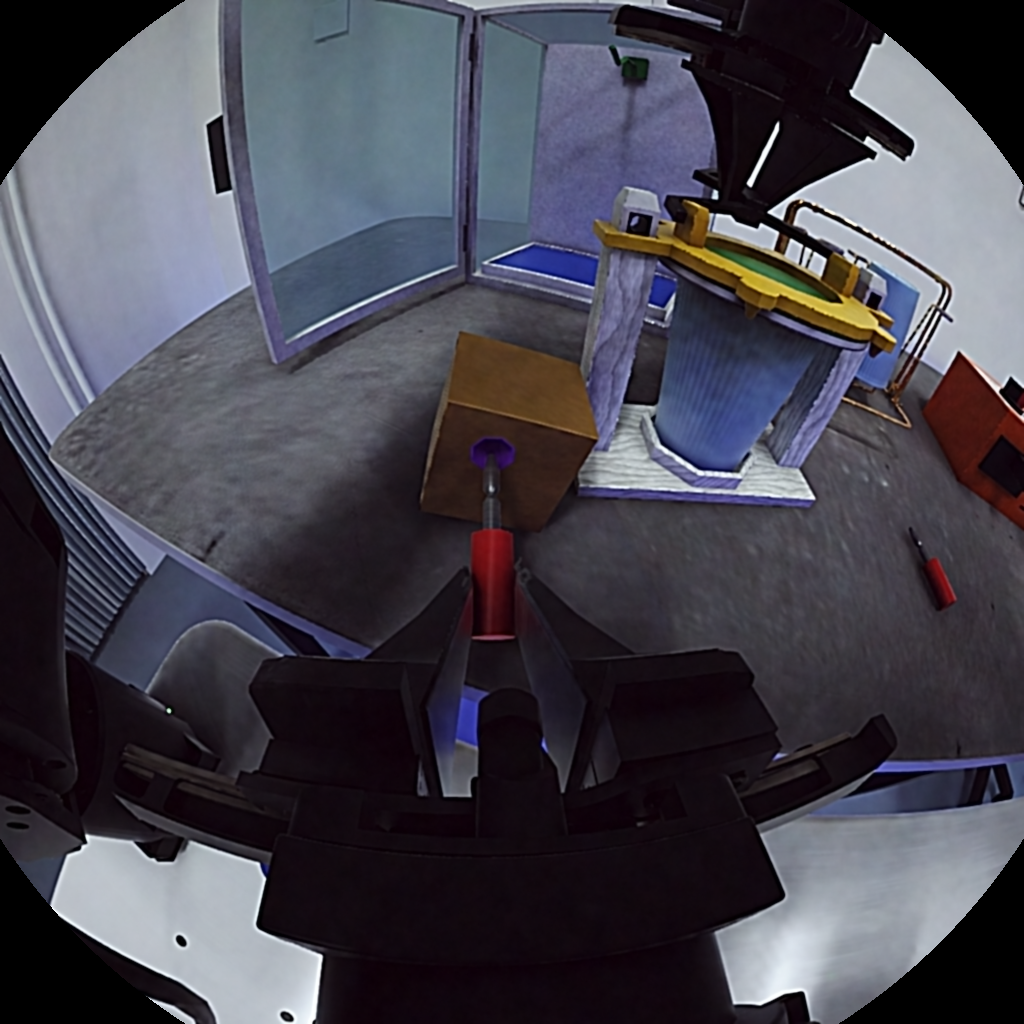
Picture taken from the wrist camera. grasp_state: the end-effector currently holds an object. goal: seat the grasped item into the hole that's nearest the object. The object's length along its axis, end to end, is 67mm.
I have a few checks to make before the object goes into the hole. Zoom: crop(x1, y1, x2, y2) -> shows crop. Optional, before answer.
crop(390, 400, 610, 620)
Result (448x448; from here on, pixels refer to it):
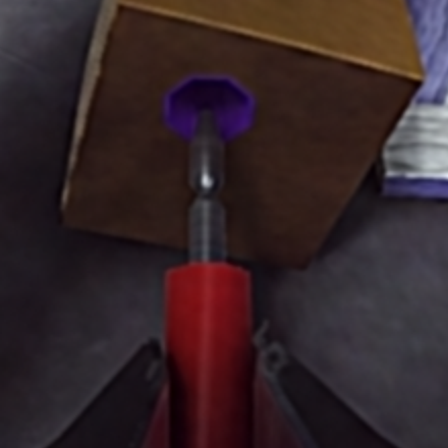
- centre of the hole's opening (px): [208, 110]
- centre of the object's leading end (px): [206, 112]
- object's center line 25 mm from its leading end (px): [207, 237]
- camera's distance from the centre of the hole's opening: 16.1 cm
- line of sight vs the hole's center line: 42.6°
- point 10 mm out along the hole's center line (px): [208, 148]
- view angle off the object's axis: 59.0°
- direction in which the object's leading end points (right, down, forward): [-0.03, -0.92, 0.39]
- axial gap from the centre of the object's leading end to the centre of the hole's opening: 2.4 mm
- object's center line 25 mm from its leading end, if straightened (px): [204, 215]
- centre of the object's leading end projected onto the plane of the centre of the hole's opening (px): [206, 103]
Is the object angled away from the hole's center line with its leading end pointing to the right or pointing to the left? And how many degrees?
1.2° left
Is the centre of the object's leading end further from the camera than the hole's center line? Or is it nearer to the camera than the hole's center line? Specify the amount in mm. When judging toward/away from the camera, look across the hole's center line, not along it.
1.8 mm nearer
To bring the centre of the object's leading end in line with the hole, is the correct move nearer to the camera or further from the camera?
further
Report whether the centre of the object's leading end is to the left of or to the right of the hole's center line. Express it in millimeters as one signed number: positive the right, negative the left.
-0.4
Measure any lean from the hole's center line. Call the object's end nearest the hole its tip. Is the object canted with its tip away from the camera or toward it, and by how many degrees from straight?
Tip toward the camera, 16.3°
